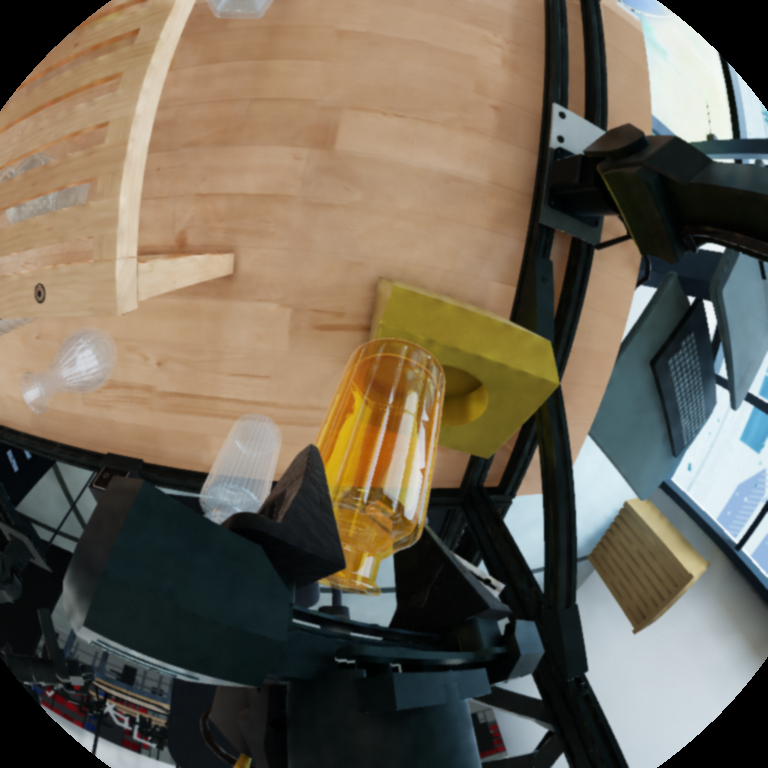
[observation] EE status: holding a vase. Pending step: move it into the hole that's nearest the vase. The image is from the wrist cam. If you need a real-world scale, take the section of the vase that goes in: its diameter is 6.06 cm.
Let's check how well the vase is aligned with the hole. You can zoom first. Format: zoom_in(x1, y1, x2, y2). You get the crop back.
zoom_in(210, 200, 620, 610)
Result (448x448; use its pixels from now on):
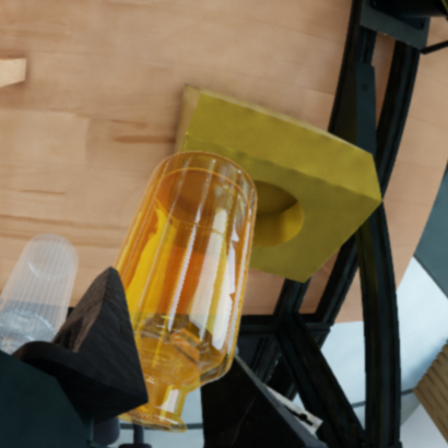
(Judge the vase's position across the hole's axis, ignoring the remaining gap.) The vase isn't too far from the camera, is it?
No, it isn't.
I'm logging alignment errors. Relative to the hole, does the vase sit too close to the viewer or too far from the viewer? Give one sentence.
It sits too close to the viewer.
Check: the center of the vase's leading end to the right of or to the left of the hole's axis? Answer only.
Left
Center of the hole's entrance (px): [252, 217]
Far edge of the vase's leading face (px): [200, 222]
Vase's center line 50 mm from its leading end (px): [183, 265]
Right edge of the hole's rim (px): [301, 227]
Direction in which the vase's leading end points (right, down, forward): [0.22, -0.73, 0.65]
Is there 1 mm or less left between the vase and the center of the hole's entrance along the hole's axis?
Yes
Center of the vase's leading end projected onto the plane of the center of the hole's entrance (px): [204, 189]
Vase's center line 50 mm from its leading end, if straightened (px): [183, 265]
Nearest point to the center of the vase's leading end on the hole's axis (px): [251, 218]
